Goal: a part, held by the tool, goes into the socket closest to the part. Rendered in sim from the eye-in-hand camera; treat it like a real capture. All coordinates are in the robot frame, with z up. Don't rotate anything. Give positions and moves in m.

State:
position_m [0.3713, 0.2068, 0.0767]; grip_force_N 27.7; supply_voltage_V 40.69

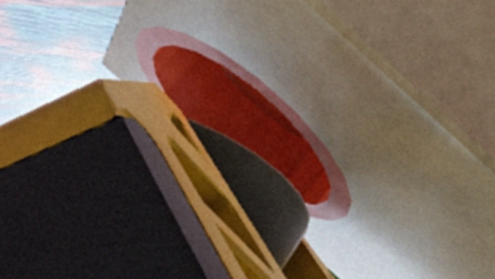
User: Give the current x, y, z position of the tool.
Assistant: [0.3713, 0.2068, 0.0767]
